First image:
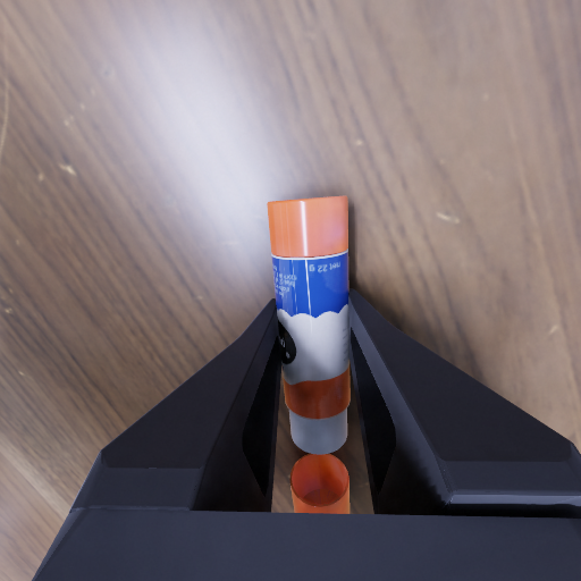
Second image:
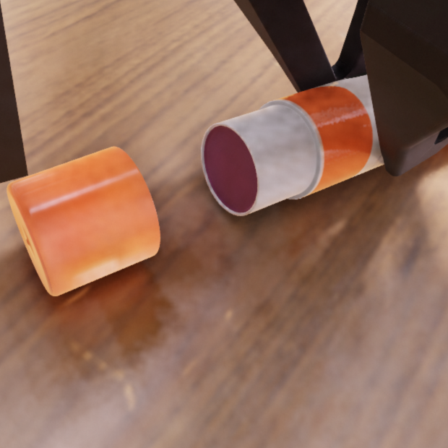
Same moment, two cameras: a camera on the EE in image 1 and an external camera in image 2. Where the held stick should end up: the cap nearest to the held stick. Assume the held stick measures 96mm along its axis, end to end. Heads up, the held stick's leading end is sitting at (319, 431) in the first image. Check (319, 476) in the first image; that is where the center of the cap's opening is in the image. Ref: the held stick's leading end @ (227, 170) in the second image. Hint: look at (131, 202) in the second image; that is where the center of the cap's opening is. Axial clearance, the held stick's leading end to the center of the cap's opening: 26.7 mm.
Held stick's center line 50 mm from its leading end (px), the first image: (313, 325)
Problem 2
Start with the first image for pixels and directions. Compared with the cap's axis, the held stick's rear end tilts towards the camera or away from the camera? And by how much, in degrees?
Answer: Away, 1°
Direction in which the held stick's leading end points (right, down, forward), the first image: [0.07, 0.95, 0.30]
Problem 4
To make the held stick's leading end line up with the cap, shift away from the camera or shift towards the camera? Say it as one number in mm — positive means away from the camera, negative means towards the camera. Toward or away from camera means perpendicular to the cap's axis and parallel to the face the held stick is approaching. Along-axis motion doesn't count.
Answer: 0.3
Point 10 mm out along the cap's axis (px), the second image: (167, 188)
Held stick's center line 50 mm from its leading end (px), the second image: (369, 120)
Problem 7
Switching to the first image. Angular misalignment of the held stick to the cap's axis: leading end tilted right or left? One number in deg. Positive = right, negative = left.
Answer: -1
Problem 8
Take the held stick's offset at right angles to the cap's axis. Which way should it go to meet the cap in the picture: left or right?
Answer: Left
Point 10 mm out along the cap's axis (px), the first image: (317, 460)
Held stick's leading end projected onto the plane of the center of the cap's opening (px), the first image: (322, 477)
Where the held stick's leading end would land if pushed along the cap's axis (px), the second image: (134, 206)
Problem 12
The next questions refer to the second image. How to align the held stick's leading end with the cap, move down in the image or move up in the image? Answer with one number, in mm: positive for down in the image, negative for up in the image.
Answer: -1.2
